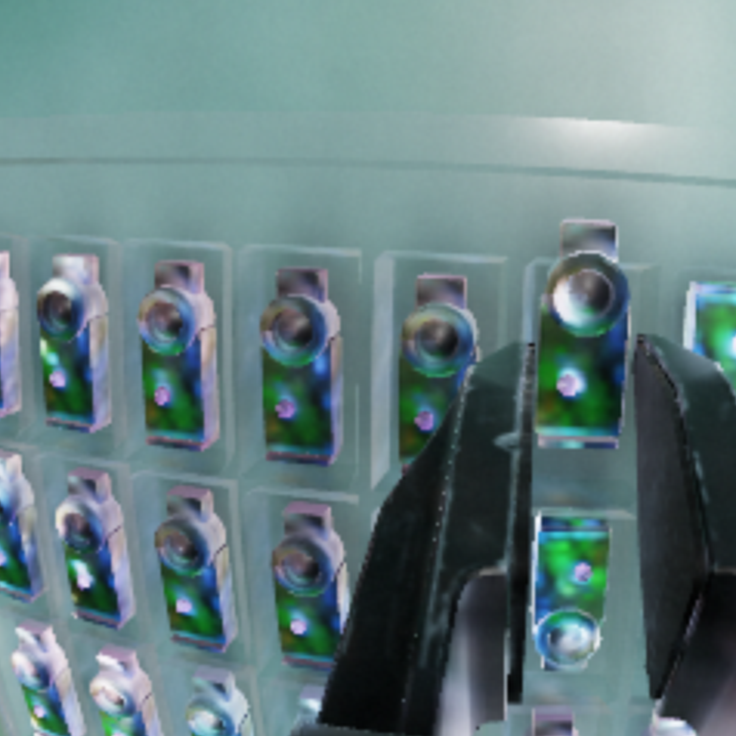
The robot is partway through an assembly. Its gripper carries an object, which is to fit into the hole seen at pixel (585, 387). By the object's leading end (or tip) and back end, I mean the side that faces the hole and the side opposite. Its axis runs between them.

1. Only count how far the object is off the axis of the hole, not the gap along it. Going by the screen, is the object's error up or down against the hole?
The error is up on the screen.

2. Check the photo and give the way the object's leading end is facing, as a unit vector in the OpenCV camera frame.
[0.02, -0.15, 0.99]

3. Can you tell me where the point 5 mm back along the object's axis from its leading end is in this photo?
(583, 335)

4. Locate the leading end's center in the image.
(581, 327)

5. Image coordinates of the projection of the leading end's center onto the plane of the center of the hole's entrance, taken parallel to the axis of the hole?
(579, 323)

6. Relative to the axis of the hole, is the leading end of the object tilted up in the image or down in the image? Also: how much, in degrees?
5 deg up

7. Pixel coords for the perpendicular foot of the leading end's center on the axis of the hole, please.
(588, 394)
